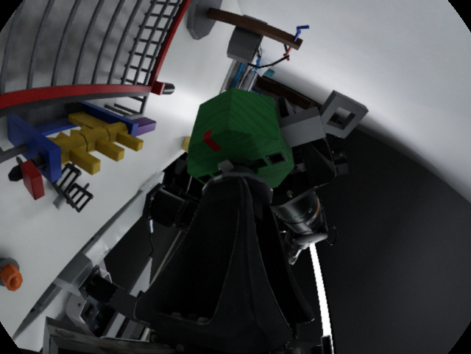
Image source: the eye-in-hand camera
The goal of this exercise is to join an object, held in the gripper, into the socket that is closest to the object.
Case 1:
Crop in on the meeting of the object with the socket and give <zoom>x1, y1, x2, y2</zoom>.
<zoom>190, 120, 290, 220</zoom>
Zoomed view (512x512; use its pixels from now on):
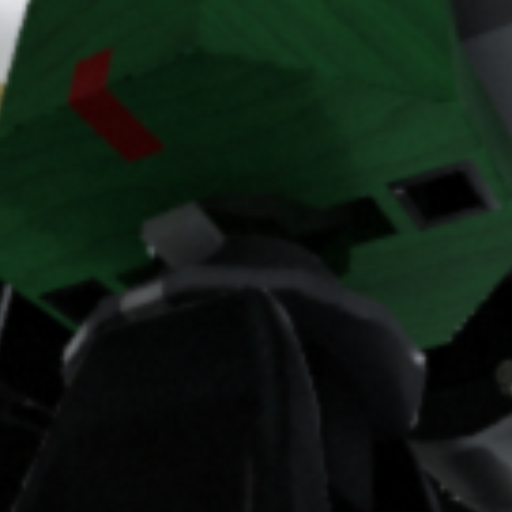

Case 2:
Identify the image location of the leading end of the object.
(247,292)

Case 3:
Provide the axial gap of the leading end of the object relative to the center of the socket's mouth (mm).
5.3

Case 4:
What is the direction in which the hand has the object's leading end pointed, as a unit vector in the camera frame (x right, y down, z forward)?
[0.04, -0.77, 0.63]

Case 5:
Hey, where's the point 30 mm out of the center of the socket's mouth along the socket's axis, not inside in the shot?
(240,482)

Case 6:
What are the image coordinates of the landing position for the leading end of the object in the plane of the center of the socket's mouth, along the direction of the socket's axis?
(249,255)

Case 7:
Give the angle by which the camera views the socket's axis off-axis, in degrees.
56

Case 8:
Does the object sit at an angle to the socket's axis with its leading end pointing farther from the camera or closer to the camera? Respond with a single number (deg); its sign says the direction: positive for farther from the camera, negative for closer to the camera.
+8

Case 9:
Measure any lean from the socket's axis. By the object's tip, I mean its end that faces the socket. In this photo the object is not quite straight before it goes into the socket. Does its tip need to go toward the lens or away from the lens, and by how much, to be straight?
Toward the lens, 8°

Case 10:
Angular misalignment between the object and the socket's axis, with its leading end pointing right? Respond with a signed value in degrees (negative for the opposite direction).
0

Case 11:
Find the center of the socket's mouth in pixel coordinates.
(251,254)

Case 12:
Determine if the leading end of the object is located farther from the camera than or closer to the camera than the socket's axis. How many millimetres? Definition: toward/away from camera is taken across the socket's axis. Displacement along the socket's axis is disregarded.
0.3 mm farther

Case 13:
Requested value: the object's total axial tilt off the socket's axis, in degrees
8
